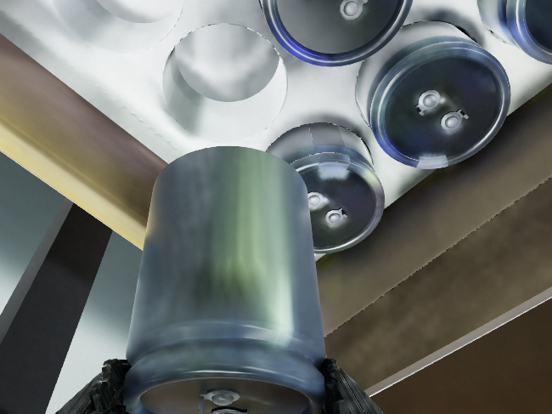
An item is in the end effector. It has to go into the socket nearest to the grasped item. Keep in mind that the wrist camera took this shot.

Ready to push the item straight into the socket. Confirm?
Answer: No. Swing the item's rear end 16° toward the viewer, pivoting on its leading end. Move the item 4 mm to the left and 11 mm toward the viewer. Then guide it straight in.
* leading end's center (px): [230, 197]
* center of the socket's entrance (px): [224, 87]
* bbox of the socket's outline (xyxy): [162, 24, 286, 142]
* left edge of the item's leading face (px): [152, 193]
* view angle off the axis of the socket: 22°
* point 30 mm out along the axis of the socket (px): [220, 129]
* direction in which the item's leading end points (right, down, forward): [0.01, -0.74, 0.68]
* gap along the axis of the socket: 45 mm
